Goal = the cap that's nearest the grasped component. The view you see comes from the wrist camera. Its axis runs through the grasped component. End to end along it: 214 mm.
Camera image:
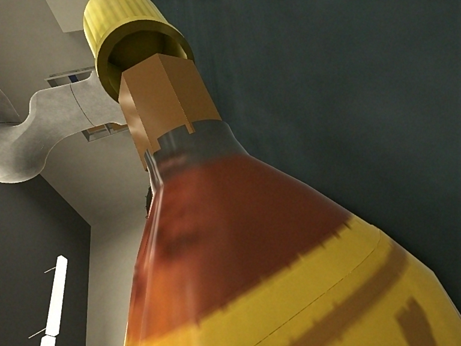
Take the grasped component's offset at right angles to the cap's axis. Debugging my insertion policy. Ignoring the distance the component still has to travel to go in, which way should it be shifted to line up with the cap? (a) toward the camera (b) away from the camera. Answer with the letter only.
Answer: b
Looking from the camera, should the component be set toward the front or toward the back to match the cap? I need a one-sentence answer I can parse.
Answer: It should be set toward the back.
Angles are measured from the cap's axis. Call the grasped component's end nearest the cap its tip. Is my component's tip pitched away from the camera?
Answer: No.
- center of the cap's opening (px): [152, 74]
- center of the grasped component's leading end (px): [163, 90]
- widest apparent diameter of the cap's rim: 82 px
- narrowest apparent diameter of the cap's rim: 76 px
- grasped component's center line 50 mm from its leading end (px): [230, 242]
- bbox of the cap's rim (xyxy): [107, 30, 188, 106]
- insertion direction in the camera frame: [-0.50, -0.79, 0.36]
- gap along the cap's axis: 13 mm
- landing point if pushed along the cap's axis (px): [148, 66]
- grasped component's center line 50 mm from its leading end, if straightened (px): [247, 234]
